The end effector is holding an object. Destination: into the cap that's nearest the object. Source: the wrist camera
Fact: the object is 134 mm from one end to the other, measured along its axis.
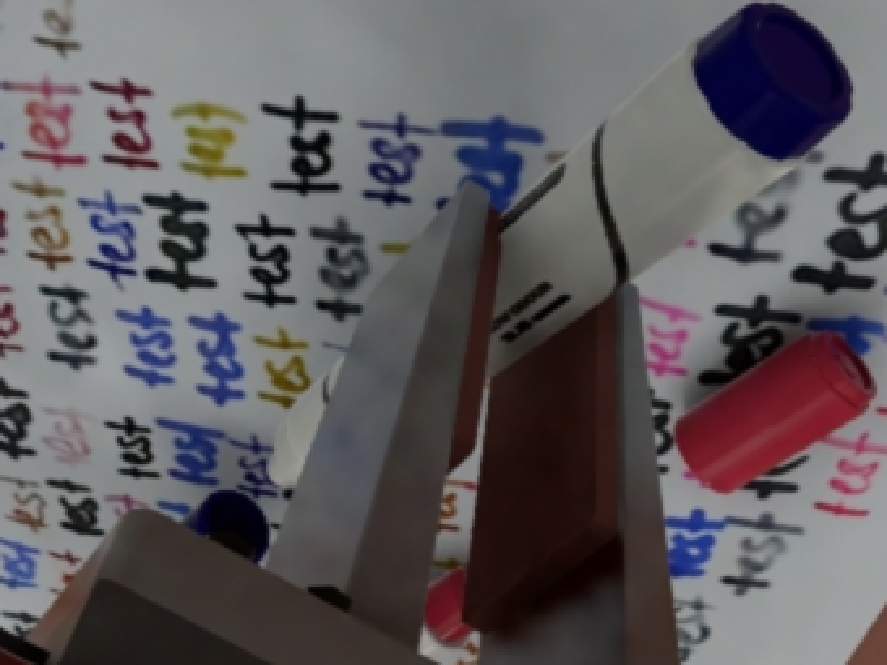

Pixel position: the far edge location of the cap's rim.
[257, 510]

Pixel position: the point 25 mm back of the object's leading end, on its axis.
[324, 436]

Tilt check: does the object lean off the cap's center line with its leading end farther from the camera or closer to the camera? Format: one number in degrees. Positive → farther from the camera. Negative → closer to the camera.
16

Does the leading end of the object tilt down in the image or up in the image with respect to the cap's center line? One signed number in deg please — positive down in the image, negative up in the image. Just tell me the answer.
0

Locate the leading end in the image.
[268, 481]

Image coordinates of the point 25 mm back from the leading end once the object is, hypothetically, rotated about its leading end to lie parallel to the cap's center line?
[347, 417]

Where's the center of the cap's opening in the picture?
[237, 526]

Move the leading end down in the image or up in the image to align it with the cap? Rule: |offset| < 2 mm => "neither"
down

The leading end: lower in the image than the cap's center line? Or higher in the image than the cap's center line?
higher

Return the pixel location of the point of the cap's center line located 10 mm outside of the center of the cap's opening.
[265, 504]

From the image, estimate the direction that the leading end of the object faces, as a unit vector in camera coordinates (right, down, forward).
[-0.46, 0.48, 0.75]

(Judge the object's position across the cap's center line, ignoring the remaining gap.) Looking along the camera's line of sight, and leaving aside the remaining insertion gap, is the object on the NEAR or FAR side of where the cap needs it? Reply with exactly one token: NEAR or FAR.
NEAR

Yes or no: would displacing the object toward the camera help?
No

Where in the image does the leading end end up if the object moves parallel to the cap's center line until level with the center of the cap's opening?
[222, 518]

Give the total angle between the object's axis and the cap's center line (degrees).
16
